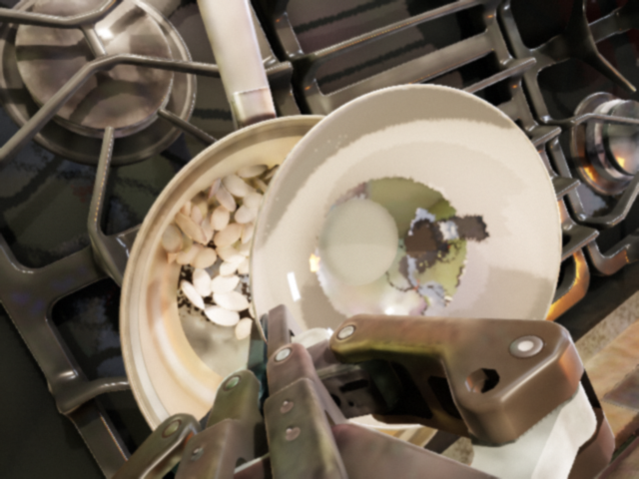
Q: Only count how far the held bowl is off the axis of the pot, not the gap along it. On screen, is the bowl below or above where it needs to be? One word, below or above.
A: above
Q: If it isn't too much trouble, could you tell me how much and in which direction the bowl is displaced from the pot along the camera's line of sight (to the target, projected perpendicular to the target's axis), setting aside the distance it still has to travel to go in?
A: 8 mm away from the camera
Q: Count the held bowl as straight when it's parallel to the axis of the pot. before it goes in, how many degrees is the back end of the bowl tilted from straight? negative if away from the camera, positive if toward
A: +3°
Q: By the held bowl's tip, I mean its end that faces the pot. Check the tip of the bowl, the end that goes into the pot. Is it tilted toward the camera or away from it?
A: Away from it
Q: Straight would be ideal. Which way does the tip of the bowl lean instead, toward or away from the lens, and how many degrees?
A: Away from the lens, 3°
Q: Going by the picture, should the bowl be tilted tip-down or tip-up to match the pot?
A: tip-down
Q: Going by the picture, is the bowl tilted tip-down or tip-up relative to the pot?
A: tip-up
